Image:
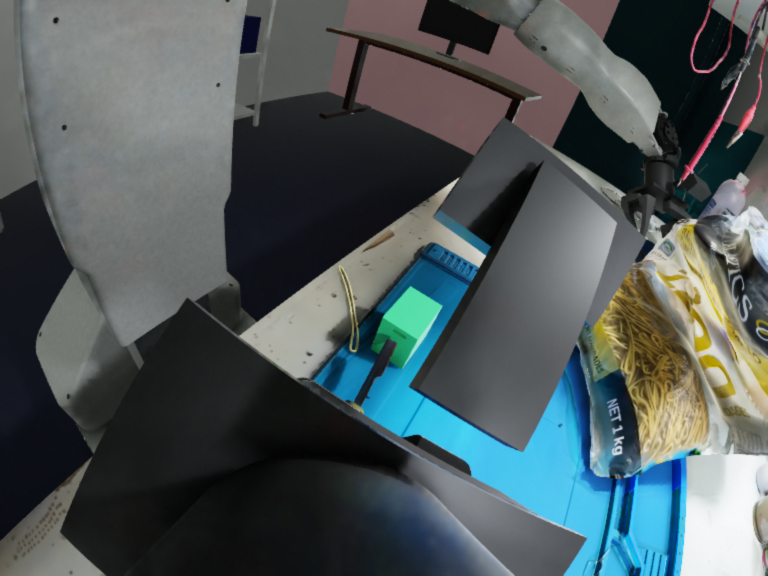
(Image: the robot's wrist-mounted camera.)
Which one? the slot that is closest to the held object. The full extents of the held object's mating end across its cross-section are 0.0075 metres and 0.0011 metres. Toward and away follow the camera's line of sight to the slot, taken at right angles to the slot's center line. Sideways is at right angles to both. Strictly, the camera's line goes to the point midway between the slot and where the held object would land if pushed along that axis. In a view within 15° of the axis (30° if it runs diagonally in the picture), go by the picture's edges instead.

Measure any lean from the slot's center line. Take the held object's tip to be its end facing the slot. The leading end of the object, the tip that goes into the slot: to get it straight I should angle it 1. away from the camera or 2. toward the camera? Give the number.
1

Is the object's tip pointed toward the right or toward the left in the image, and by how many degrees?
Toward the left, 8°

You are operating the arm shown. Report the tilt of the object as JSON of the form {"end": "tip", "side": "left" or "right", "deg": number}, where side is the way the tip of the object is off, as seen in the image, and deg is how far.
{"end": "tip", "side": "left", "deg": 8}

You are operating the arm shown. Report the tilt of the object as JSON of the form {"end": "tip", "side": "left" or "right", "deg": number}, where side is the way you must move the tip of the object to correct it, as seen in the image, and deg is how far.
{"end": "tip", "side": "right", "deg": 8}
